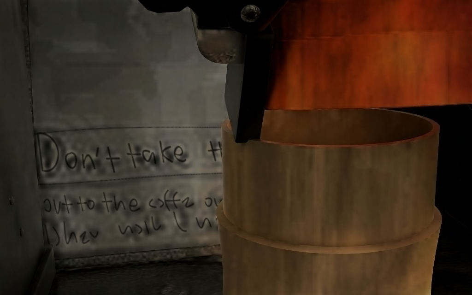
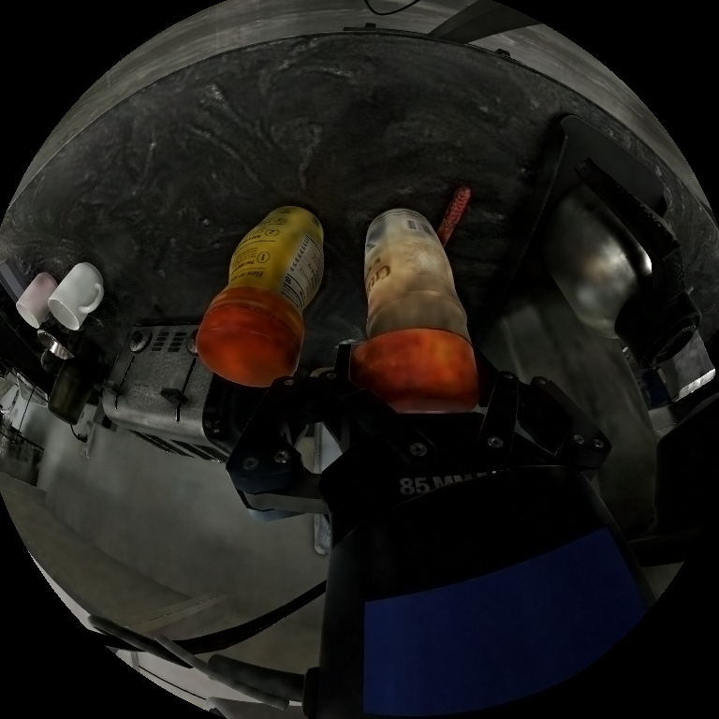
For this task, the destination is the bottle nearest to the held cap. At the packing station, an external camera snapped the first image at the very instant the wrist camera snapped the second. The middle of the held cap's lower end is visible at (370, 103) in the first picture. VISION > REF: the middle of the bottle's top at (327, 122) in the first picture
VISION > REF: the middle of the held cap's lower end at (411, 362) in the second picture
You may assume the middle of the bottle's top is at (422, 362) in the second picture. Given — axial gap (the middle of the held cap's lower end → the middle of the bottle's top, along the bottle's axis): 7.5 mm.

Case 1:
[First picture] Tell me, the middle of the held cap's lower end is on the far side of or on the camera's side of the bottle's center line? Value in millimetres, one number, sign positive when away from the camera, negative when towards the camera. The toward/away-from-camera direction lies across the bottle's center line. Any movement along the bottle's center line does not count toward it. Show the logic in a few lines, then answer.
The first picture: leading end at (370, 103), bottle at (327, 122)
The second picture: leading end at (411, 362), bottle at (422, 362)
Let g be the gap along the axis, d the offset away from the first picture's camera, and s the offset to the right in the first picture
s ≈ 13.3 mm
In the first picture it looks 6.0 mm out along the axis: 0.98 g + 0.19 d - 0.01 s = 6.0
In the second picture it looks -6.4 mm across the axis (right is positive): -0.6 d - 0.8 s = -6.4
Solving: g = 7.6 mm, d = -7.1 mm
Answer: -7.1
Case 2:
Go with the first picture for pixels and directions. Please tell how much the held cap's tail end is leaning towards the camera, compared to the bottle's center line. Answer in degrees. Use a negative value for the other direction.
-7
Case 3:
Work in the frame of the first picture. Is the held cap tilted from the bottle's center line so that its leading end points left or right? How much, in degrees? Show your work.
Leading end at (370, 103)
20 mm back along its center line: (369, 36)
If it were straight, that would be at (373, 36)
The difference has a component of 3.2 px left
At about 3.43 px/mm, that's 3.2 / 3.43 = 0.9 mm
Its tail end leans asin(0.9 / 20) = 3° that way, so its leading end points right
Answer: 3° right
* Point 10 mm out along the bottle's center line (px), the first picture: (328, 91)
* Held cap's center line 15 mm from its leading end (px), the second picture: (413, 385)
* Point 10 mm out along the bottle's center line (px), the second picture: (424, 375)
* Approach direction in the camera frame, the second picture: [0.02, -0.83, 0.56]
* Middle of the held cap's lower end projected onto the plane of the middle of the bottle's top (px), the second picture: (410, 352)
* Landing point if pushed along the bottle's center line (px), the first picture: (370, 127)
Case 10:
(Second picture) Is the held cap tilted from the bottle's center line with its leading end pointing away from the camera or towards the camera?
Towards
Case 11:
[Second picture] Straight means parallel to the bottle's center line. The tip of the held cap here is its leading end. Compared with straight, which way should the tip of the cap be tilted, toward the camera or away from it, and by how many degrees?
Away from the camera, 7°
